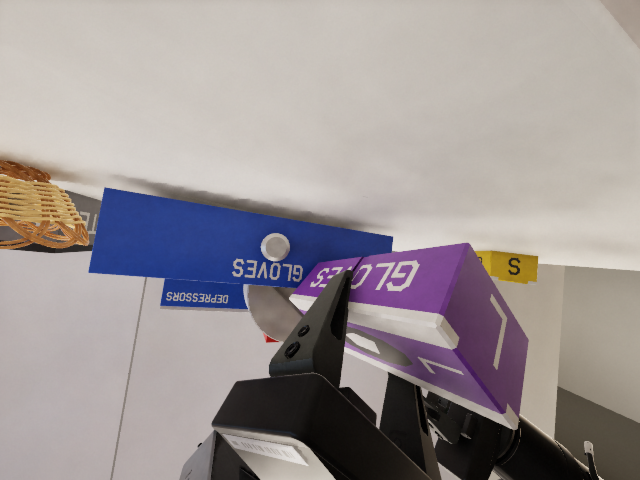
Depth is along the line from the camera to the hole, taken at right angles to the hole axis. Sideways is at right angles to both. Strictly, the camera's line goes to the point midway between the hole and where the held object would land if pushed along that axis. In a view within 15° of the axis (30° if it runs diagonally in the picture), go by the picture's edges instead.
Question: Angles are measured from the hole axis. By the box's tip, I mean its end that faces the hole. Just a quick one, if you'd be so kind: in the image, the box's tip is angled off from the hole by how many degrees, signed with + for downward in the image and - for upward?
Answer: +11°
